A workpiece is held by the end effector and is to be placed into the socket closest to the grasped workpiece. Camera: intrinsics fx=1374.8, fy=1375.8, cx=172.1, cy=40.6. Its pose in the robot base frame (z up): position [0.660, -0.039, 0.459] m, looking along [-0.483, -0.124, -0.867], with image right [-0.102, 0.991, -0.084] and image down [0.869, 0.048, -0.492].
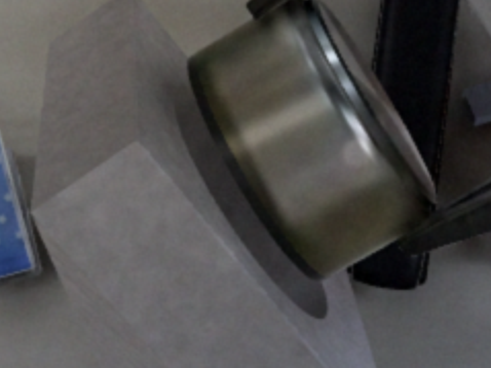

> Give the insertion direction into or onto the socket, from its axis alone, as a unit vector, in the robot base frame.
[0.48, -0.79, -0.37]

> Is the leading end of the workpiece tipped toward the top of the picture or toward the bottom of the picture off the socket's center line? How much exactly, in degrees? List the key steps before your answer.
Leading end at (256, 166)
30 mm back along its center line: (351, 111)
If it were straight, that would be at (347, 105)
The difference has a component of 6.9 px toward the bottom of the picture
At about 3.74 px/mm, that's 6.9 / 3.74 = 1.8 mm
Its rear end leans asin(1.8 / 30) = 3° that way, so its leading end points toward the top of the picture
Final answer: 3° up

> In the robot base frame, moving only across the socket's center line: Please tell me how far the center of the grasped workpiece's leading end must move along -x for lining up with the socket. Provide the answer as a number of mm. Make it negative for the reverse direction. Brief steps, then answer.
Move toward the bottom of the picture ≈ 7.7 mm, along [0.72, 0.60, -0.35]
Move to the far side ≈ -2.5 mm, along [-0.50, 0.10, -0.86]
x: 7.7 × 0.72 + -2.5 × -0.5 = 6.8 mm
Final answer: -6.8

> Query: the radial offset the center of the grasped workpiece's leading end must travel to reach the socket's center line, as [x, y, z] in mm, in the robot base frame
[6.8, 4.4, -0.6]

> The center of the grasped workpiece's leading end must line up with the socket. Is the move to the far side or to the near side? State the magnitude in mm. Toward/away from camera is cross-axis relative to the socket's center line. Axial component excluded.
Hard to tell from this view: somewhere between 8.0 mm to the near side and 4.0 mm to the far side. A closer look or another angle would help.

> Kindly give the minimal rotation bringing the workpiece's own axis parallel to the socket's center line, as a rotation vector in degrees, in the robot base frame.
[2, 0, 3]

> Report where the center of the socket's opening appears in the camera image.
(252, 204)

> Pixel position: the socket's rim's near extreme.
(228, 221)

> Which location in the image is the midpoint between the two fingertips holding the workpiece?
(328, 128)

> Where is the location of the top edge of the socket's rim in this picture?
(179, 94)

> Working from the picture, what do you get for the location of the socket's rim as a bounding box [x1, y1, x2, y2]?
[174, 94, 327, 318]

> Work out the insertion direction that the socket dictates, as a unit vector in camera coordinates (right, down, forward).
[-0.80, 0.56, 0.19]

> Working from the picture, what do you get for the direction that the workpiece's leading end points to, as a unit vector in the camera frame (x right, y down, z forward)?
[-0.84, 0.51, 0.19]

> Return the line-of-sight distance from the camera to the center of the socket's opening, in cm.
37.7 cm

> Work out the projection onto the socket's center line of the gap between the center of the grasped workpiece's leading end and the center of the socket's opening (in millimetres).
6.4

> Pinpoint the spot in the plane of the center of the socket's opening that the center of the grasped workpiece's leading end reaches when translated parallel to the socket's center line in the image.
(238, 179)

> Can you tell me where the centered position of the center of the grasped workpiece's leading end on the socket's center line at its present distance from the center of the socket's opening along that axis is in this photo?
(271, 191)
